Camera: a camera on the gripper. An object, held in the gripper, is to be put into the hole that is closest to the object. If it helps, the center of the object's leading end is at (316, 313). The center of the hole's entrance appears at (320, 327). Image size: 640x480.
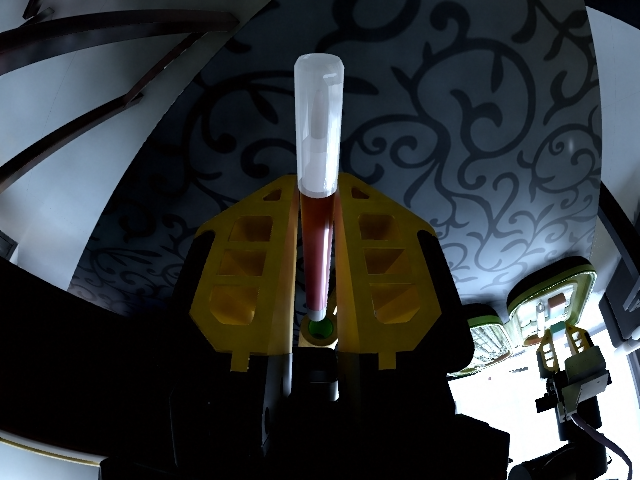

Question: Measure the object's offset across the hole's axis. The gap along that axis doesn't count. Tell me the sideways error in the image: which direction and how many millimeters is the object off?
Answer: Left, 4.6 mm
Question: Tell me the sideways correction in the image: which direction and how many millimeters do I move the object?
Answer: Right, 4.6 mm
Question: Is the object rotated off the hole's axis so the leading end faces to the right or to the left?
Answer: right
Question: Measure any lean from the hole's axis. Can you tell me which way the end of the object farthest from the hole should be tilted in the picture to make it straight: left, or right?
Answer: Right
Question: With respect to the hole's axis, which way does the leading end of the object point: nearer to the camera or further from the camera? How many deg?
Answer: further, 1 degree
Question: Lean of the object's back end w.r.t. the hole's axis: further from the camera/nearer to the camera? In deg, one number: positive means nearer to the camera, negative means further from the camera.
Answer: 1
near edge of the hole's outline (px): (318, 337)
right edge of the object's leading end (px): (325, 315)
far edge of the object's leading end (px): (318, 305)
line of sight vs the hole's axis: 23 degrees
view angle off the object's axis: 24 degrees
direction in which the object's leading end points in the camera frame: [-0.01, 0.62, 0.78]
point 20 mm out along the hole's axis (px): (323, 315)
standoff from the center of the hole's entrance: 22.1 mm
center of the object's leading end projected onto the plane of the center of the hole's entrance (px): (313, 327)
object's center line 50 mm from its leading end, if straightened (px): (325, 267)
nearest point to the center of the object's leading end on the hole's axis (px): (324, 313)
